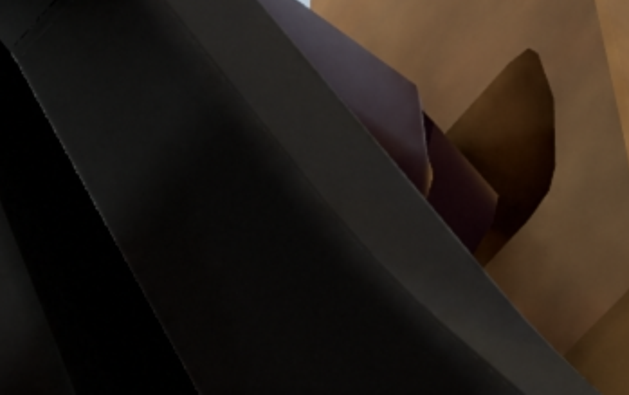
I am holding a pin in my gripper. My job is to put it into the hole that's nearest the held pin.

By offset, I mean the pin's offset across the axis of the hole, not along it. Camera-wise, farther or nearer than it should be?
Nearer
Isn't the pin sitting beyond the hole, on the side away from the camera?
No
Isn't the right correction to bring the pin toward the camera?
No
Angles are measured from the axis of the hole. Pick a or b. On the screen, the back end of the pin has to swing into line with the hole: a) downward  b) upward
a
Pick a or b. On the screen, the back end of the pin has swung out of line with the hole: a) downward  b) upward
b
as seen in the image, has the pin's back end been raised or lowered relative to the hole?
it's been raised.
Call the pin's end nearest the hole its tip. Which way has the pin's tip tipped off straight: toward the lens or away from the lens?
Away from the lens, by 5°.
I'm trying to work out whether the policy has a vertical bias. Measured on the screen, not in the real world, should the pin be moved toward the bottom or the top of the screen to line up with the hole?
Top
